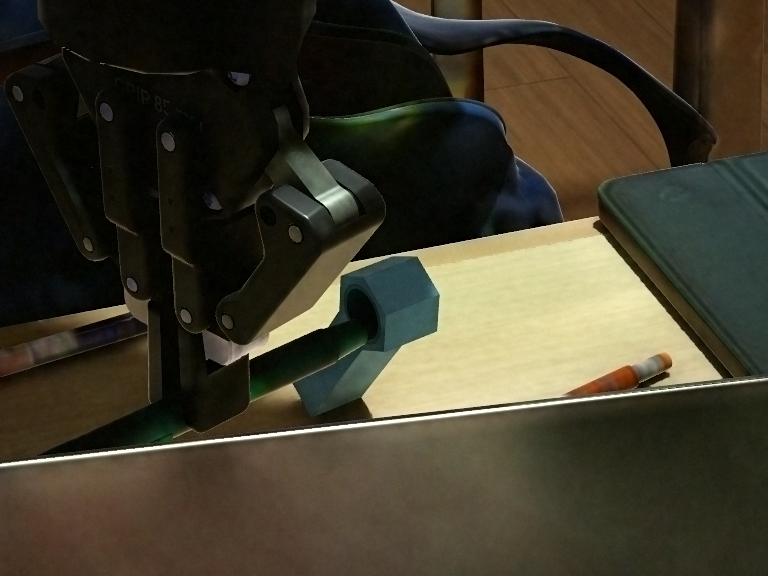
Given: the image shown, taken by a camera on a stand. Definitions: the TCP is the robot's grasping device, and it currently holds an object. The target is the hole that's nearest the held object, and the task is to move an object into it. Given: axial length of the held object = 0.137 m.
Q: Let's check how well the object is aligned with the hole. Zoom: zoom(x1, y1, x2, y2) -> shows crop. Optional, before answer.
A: zoom(210, 180, 440, 410)
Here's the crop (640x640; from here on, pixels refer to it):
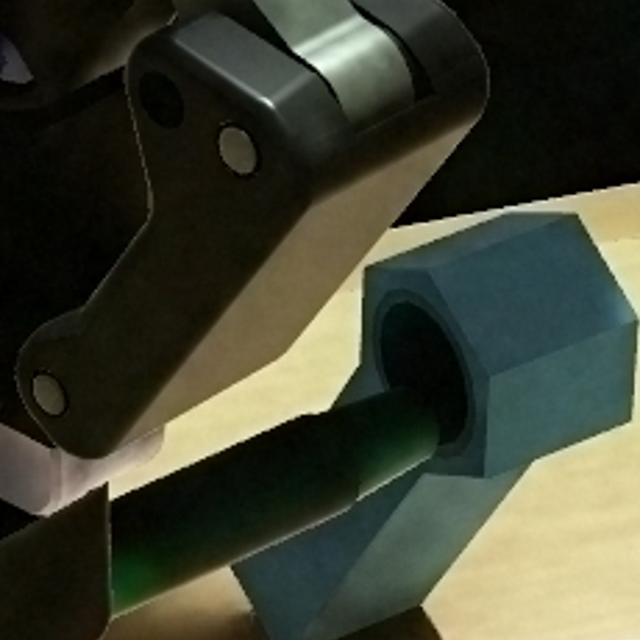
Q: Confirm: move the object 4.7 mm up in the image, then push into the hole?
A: Not yet. Tilt the object's back end 2.2° up in the image and 9.1° away from the camera, pivoting on its leading end. Then make that move, and push it straight in.
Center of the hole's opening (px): x=423, y=373
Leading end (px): x=412, y=422
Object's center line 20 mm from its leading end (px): x=282, y=481
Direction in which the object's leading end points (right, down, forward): [0.71, -0.31, 0.63]
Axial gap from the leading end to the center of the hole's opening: 3.5 mm
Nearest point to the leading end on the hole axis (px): x=398, y=383
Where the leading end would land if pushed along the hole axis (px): x=437, y=412
